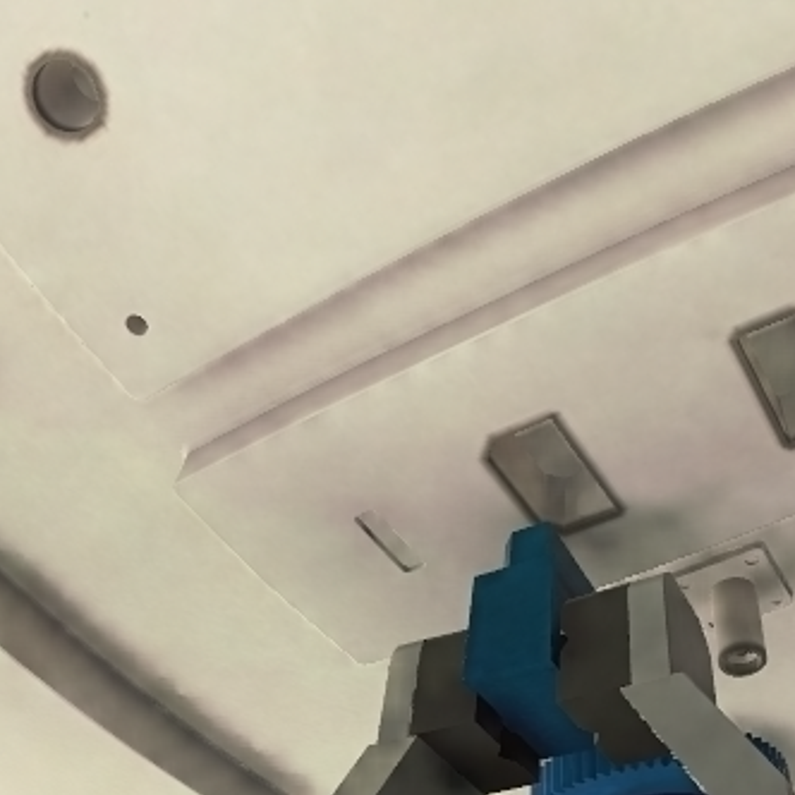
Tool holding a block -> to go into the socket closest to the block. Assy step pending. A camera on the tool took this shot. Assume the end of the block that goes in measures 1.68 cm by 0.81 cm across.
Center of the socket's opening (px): [549, 481]
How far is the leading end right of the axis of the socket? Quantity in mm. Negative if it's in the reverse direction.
0
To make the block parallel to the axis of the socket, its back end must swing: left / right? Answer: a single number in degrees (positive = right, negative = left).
1
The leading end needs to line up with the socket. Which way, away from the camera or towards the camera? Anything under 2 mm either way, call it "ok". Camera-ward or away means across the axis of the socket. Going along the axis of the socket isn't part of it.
Towards
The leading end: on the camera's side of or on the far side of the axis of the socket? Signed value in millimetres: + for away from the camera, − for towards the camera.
11
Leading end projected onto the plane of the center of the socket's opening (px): [550, 533]
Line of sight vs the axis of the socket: 43°
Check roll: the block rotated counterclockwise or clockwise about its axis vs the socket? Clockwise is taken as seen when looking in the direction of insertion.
Clockwise
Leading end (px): [549, 564]
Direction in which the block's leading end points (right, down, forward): [-0.01, -0.61, 0.80]
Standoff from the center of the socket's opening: 6 mm
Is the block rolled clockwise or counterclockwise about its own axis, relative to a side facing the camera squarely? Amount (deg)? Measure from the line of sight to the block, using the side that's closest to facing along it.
Counterclockwise, 28°
